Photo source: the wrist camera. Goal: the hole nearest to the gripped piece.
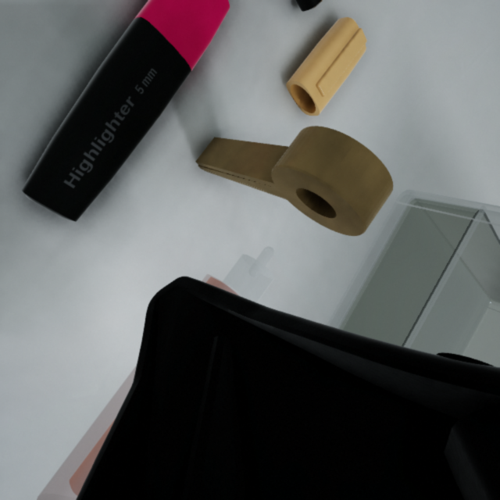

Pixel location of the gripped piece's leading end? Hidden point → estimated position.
(271, 247)
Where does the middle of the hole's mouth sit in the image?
(315, 203)
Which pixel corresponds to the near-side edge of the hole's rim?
(320, 196)
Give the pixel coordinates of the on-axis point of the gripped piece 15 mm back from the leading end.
(244, 285)
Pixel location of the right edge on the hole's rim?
(335, 217)
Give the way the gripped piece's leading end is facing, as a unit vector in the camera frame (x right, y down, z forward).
[0.58, -0.77, 0.26]
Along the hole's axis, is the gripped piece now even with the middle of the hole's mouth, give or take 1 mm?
No
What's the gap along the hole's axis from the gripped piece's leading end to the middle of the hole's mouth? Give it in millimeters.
19 mm
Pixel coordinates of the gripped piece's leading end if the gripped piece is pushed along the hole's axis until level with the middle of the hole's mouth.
(305, 200)
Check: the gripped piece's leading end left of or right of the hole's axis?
Left
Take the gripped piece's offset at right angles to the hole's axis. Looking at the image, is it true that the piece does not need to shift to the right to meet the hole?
No
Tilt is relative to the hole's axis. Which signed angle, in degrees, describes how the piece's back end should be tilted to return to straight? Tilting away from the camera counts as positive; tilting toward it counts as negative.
+8°
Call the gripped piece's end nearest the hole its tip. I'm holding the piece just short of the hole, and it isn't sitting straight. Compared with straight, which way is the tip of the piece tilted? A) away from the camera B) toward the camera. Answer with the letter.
A
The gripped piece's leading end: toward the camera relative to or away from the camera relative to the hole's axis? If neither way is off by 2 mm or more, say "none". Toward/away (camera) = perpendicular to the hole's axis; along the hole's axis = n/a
Away
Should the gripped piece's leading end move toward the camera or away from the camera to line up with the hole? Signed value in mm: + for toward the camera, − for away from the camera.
4
